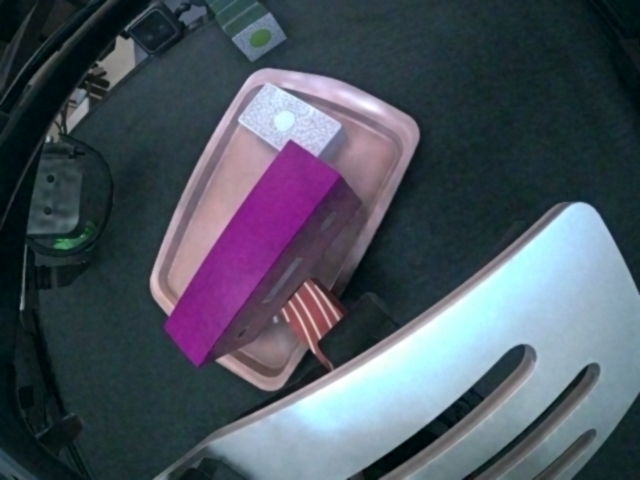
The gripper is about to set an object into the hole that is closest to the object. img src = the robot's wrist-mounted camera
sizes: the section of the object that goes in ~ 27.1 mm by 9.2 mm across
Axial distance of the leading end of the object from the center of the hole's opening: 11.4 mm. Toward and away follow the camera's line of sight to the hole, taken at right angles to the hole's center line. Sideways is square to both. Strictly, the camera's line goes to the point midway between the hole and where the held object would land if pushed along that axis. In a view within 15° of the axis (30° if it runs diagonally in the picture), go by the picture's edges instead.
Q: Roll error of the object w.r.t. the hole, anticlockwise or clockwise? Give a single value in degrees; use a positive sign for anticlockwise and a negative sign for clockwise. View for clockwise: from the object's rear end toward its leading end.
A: +5
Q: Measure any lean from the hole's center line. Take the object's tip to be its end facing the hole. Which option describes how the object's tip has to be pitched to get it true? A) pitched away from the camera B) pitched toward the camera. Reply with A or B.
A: B
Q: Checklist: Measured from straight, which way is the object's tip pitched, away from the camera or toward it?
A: The tip is pitched 6° away from the camera.
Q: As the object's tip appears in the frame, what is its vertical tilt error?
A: Tip tilted up
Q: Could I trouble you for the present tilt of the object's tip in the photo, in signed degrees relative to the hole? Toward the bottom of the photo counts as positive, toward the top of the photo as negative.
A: -7°
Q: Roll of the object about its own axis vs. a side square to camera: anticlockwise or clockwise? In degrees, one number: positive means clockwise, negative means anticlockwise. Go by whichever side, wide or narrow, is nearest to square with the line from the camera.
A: -26
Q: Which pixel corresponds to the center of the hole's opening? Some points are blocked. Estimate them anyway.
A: [282, 280]
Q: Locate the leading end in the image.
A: [297, 294]
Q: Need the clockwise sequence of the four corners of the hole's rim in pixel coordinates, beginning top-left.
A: [294, 261], [300, 261], [272, 298], [264, 300]
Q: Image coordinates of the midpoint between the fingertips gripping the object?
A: [345, 346]
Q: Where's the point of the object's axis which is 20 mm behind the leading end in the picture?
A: [321, 321]
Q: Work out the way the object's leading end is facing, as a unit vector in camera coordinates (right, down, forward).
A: [-0.64, -0.66, 0.38]
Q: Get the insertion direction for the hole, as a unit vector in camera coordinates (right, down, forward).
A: [-0.74, -0.62, 0.26]
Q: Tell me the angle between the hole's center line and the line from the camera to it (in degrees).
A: 75°
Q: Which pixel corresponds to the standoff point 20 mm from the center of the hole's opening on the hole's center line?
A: [309, 304]
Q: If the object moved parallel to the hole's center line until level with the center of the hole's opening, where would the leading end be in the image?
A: [282, 280]
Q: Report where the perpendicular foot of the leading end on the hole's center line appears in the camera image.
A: [297, 294]
